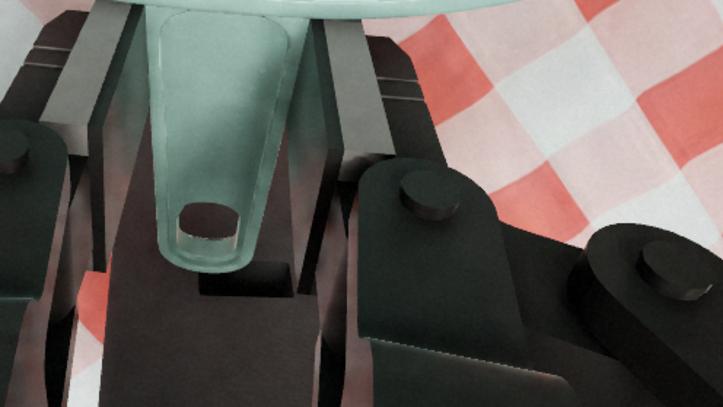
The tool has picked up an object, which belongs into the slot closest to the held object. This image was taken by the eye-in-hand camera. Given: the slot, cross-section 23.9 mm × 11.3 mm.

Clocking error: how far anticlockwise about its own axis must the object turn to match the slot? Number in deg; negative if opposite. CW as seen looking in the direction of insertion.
6
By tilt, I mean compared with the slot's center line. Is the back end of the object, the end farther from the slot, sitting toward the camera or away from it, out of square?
Toward the camera
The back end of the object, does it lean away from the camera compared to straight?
No
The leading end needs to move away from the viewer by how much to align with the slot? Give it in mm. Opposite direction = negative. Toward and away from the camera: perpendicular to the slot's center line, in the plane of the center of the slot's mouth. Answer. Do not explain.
13.8
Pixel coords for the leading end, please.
(204, 257)
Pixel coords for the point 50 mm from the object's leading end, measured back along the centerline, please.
(217, 115)
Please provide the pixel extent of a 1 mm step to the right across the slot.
3.9
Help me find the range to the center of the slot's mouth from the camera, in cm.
18.5 cm
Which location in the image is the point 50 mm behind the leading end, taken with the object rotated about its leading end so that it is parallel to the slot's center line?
(224, 77)
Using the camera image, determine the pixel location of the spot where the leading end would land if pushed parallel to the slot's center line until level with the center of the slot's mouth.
(198, 316)
